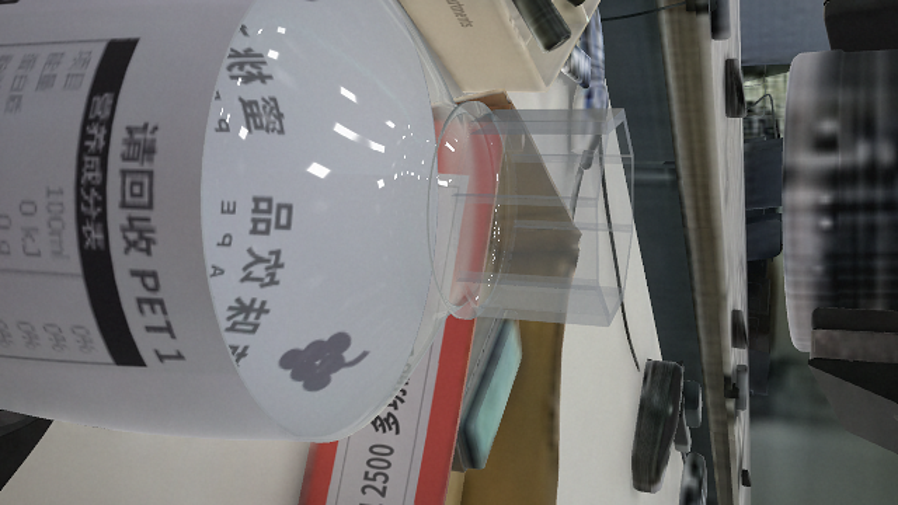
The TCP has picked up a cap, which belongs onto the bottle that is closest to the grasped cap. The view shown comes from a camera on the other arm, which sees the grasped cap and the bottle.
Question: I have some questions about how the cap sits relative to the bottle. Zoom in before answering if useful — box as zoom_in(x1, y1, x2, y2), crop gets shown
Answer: zoom_in(428, 0, 898, 470)
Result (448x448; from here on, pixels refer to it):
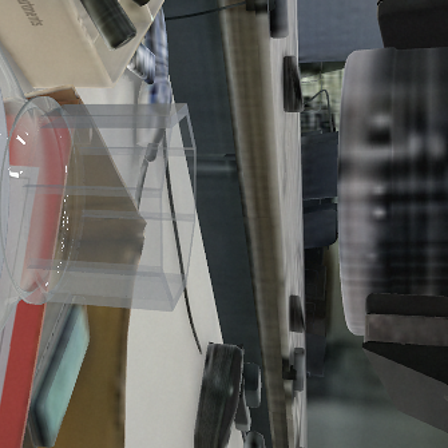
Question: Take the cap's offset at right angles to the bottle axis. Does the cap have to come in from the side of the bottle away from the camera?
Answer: No
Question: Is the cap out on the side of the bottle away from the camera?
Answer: No
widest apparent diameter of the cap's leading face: 282 px
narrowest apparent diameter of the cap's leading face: 26 px
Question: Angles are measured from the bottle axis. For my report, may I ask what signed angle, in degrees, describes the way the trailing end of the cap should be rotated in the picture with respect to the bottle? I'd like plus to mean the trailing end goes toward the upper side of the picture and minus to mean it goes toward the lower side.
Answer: -3°
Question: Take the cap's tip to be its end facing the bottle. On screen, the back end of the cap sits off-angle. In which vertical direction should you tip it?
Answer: Down
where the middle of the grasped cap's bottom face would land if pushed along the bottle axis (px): (176, 190)
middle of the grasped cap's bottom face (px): (351, 194)
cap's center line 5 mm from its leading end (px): (400, 193)
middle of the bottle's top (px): (180, 207)
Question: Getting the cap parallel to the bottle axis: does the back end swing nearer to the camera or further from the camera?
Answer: further
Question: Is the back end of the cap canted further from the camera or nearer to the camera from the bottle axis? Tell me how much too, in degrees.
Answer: 5 degrees nearer
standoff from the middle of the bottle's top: 20 mm
